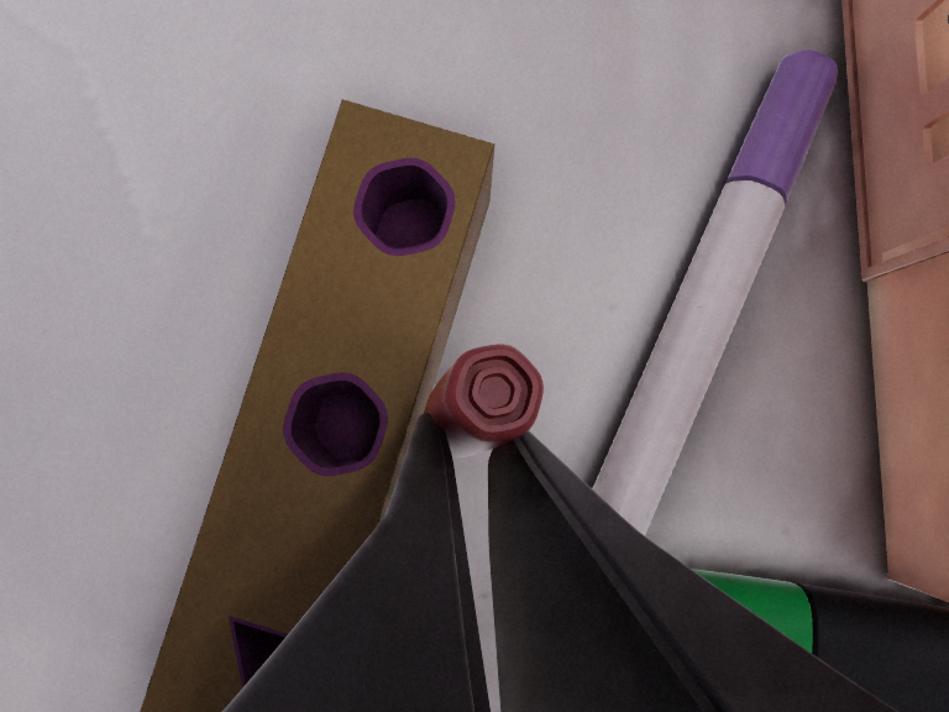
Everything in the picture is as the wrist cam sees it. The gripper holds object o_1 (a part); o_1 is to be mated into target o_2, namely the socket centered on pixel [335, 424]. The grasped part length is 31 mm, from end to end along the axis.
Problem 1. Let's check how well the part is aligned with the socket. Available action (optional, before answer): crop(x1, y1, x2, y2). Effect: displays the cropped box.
crop(250, 230, 730, 710)
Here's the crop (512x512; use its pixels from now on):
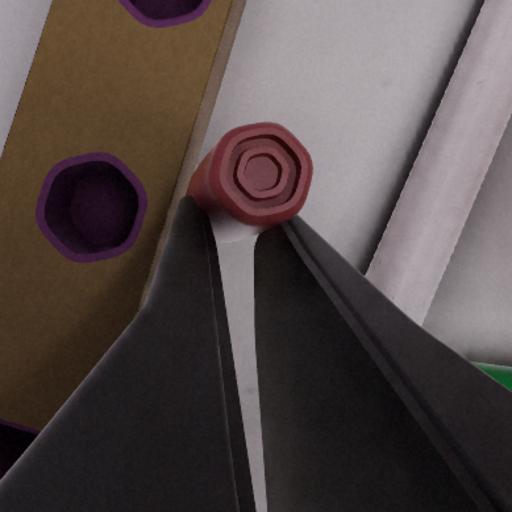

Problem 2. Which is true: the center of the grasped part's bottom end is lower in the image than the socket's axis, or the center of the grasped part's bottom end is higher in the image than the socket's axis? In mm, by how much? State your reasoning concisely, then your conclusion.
Leading end at (226, 200), socket at (91, 207)
Gap along the axis ≈ 3.4 mm
Pushed straight in, it lands at (226, 200)
Its miss has a component of 6.4 px toward the top of the picture
Scale that way ≈ 6.58 px/mm
Offset = 6.4 / 6.58 = 1.0 mm
Final answer: Higher, 1.0 mm

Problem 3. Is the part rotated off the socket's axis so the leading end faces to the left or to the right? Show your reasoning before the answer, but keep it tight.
Leading end at (226, 200)
30 mm back along its center line: (263, 171)
If it were straight, that would be at (223, 200)
The difference has a component of 40.0 px to the right
At about 9.11 px/mm, that's 40.0 / 9.11 = 4.4 mm
Its rear end leans asin(4.4 / 30) = 8° that way, so its leading end points to the left
Final answer: Left

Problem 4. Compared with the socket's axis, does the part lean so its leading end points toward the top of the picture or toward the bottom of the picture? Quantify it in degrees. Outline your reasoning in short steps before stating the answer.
Leading end at (226, 200)
30 mm back along its center line: (263, 171)
If it were straight, that would be at (223, 200)
The difference has a component of 28.4 px toward the top of the picture
At about 9.16 px/mm, that's 28.4 / 9.16 = 3.1 mm
Its rear end leans asin(3.1 / 30) = 6° that way, so its leading end points toward the bottom of the picture
Final answer: Down, 6 degrees
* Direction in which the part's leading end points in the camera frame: [-0.15, 0.19, 0.97]
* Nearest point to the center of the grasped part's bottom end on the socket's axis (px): (87, 207)
